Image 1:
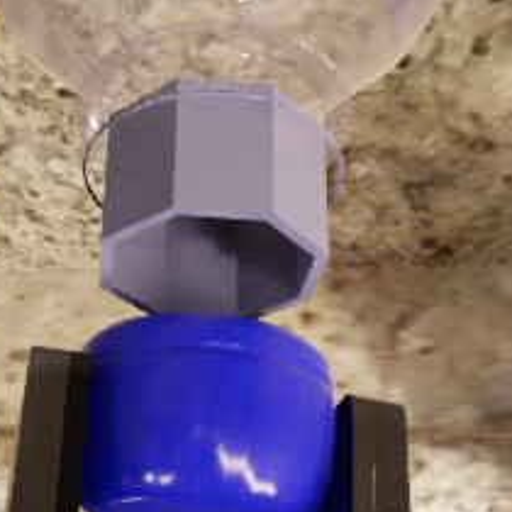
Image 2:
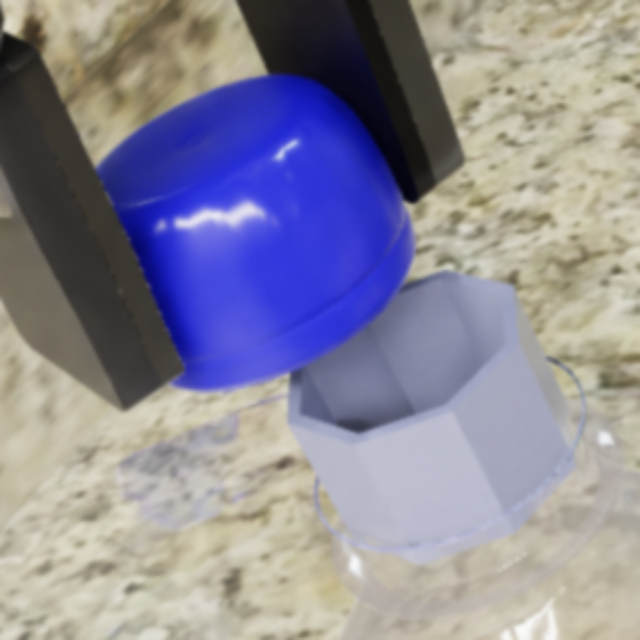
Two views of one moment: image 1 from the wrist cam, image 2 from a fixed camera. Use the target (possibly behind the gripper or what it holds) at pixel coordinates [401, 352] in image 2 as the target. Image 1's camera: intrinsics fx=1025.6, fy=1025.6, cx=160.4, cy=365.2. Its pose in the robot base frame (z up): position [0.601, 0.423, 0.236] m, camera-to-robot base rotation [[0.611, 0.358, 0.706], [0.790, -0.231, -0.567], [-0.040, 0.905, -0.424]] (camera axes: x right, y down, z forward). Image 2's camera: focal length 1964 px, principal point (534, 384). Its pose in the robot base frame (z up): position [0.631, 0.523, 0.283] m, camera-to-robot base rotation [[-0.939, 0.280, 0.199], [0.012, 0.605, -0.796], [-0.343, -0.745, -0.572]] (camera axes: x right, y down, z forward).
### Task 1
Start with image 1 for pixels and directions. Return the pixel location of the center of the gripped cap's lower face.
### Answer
(204, 360)
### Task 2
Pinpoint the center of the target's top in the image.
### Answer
(209, 272)
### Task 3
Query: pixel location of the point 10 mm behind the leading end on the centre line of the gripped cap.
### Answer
(199, 438)
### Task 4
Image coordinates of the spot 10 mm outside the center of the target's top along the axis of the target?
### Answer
(207, 352)
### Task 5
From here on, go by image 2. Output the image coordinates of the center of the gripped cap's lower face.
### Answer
(285, 304)
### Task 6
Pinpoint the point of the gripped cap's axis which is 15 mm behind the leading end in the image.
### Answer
(219, 185)
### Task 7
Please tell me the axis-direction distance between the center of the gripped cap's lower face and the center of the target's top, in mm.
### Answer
4.0
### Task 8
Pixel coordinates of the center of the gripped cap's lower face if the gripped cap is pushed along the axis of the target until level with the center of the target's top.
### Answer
(300, 333)
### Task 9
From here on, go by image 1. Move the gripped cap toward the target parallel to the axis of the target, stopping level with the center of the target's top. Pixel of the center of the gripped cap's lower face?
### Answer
(205, 332)
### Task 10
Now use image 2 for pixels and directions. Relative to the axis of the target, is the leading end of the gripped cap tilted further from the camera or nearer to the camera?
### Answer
nearer
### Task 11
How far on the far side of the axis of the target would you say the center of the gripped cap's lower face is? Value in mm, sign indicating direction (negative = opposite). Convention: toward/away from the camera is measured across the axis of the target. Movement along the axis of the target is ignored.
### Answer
12.4
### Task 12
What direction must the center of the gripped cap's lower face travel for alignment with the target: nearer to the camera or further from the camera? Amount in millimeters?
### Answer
12.4 mm nearer
